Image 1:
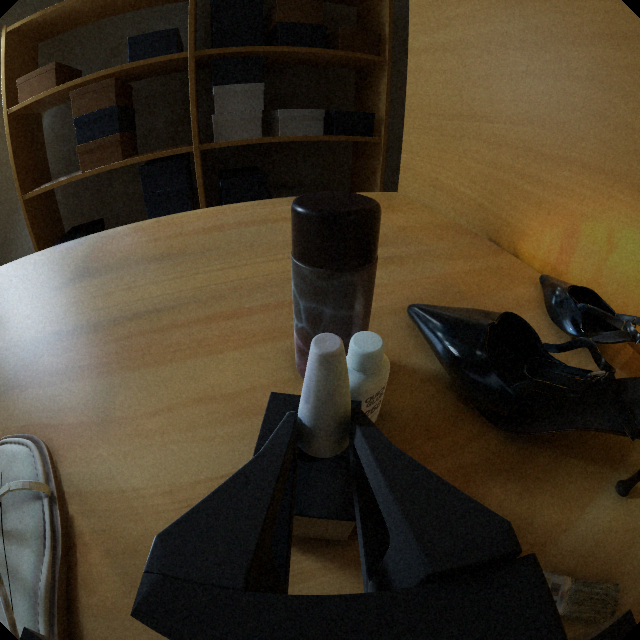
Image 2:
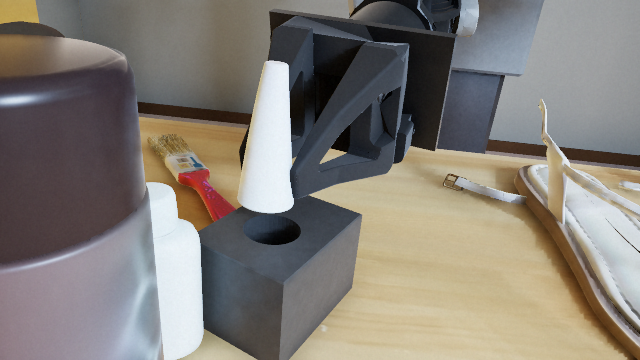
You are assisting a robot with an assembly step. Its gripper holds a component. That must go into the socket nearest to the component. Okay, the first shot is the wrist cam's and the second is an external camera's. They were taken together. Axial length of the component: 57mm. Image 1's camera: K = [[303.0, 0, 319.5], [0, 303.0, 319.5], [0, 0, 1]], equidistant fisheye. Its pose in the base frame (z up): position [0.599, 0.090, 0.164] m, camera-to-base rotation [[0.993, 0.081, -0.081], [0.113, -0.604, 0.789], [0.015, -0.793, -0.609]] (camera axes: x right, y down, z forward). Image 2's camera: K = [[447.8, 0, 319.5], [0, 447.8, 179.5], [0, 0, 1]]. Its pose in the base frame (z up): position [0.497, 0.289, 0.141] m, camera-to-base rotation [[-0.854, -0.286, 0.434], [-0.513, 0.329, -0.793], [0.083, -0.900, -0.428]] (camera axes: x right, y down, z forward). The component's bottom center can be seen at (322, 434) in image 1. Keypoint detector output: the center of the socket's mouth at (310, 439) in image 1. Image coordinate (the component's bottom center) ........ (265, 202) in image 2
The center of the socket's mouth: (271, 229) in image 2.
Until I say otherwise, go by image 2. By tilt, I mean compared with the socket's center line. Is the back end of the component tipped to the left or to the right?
right
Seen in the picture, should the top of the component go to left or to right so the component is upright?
left
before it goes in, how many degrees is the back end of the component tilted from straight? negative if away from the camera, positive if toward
-4°
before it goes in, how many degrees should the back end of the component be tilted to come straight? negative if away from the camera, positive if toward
+4°
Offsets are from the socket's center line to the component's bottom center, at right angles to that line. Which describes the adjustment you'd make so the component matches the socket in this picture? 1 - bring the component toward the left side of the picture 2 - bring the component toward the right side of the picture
2
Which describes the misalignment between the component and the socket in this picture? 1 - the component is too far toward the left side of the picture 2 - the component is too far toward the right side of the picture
1
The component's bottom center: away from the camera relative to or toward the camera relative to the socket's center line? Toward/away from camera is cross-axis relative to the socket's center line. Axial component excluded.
Away
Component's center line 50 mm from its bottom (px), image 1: (326, 357)
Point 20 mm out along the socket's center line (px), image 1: (310, 415)
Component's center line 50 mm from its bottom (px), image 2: (275, 80)
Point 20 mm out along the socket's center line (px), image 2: (273, 185)
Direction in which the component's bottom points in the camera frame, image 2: [-0.12, 0.93, 0.36]
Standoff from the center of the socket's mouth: 9.8 mm
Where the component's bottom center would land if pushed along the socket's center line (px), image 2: (264, 222)
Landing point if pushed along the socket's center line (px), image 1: (322, 445)
